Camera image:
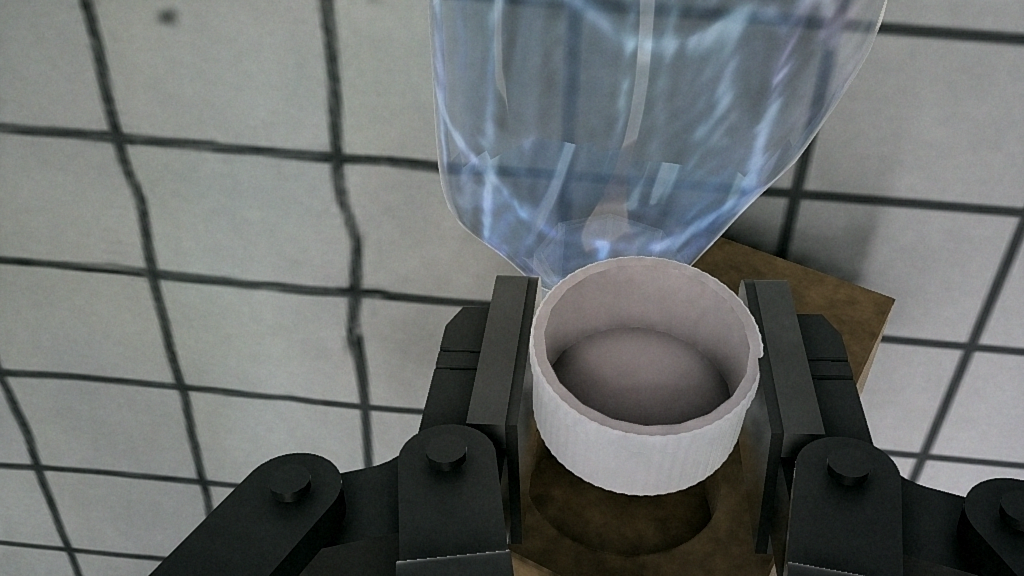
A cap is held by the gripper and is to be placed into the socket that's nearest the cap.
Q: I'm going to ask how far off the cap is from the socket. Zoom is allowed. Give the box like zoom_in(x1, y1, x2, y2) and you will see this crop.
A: zoom_in(490, 226, 840, 576)
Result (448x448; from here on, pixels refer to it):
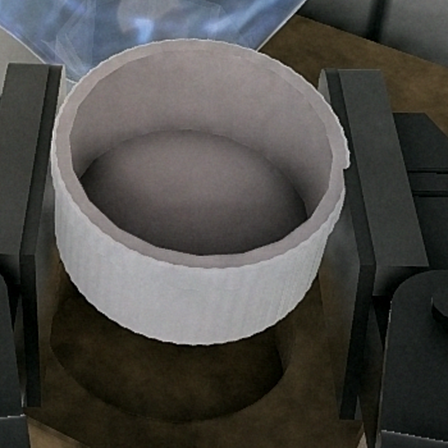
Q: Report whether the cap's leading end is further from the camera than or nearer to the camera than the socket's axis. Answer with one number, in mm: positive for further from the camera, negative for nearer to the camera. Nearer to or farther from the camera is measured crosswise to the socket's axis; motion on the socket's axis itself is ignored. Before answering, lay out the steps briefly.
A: Leading end at (186, 233), socket at (168, 315)
Gap along the axis ≈ 17.2 mm
Pushed straight in, it lands at (171, 327)
Its miss has a component of 11.5 px nearer to the camera
Scale that way ≈ 6.19 px/mm
Offset = 11.5 / 6.19 = 1.9 mm
Answer: -1.9
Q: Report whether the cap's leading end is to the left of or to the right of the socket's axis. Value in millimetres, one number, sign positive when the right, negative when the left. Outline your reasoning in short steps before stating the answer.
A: Leading end at (186, 233), socket at (168, 315)
Gap along the axis ≈ 17.2 mm
Pushed straight in, it lands at (171, 327)
Its miss has a component of 4.6 px to the right
Scale that way ≈ 8.03 px/mm
Offset = 4.6 / 8.03 = 0.6 mm
Answer: 0.6
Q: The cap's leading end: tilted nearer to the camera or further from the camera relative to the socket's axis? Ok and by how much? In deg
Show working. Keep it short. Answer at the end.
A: Leading end at (186, 233)
10 mm back along its center line: (194, 182)
If it were straight, that would be at (196, 173)
The difference has a component of 8.9 px nearer to the camera
At about 6.25 px/mm, that's 8.9 / 6.25 = 1.4 mm
Its rear end leans asin(1.4 / 10) = 8° that way, so its leading end points further from the camera
Answer: Further, 8 degrees
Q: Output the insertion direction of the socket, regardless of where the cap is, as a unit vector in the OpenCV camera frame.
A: [-0.03, 0.75, 0.65]
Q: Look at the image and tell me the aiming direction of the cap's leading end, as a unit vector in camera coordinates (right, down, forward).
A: [0.00, 0.66, 0.75]
